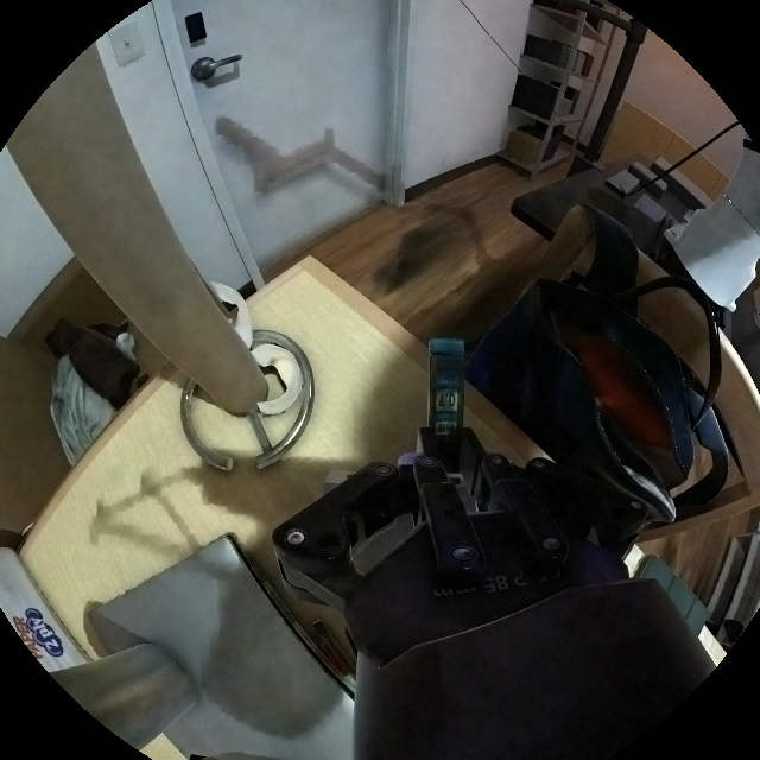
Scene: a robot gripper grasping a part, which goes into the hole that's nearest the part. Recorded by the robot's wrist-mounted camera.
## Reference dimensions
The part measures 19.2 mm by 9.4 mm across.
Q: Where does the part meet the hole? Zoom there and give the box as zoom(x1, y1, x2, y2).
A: zoom(350, 320, 550, 520)
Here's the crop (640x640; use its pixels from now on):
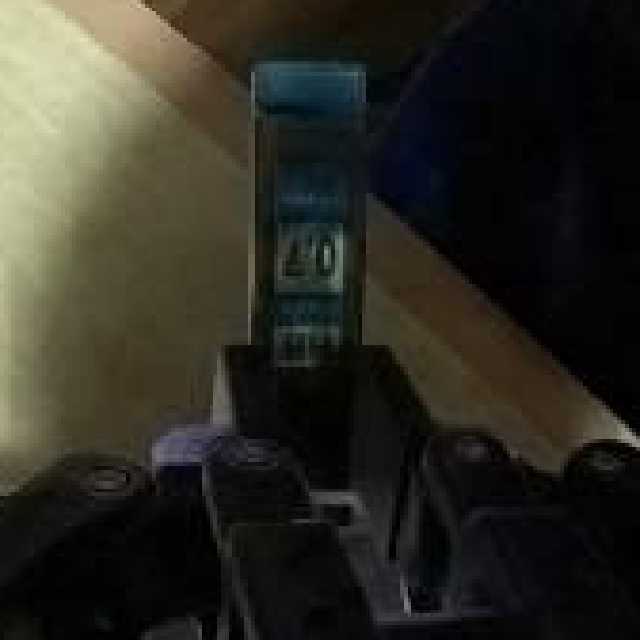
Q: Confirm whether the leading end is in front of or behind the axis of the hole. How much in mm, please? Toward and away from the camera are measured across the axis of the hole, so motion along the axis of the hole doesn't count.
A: Can't tell exactly from this view: probably between 9.0 mm in front and 1.0 mm behind. I'd look again from closer, or from another side.
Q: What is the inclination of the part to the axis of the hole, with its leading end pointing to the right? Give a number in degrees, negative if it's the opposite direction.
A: 1.5
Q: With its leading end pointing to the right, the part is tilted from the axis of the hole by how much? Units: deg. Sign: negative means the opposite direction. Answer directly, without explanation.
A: 1.5
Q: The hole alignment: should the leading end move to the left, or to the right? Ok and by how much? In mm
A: 0.7 mm right
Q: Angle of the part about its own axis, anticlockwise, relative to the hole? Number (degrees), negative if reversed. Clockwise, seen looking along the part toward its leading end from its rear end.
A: -1.3
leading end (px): [297, 483]
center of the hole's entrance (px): [298, 515]
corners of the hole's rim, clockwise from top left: [231, 504], [351, 504], [369, 526], [240, 527]
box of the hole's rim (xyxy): [231, 504, 369, 527]
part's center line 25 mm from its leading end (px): [304, 346]
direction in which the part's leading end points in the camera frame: [-0.01, 1.00, 0.01]
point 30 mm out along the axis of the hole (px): [311, 353]
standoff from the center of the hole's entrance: 6.3 mm
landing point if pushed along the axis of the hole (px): [294, 516]
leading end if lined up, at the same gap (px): [301, 482]
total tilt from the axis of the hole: 2.1°
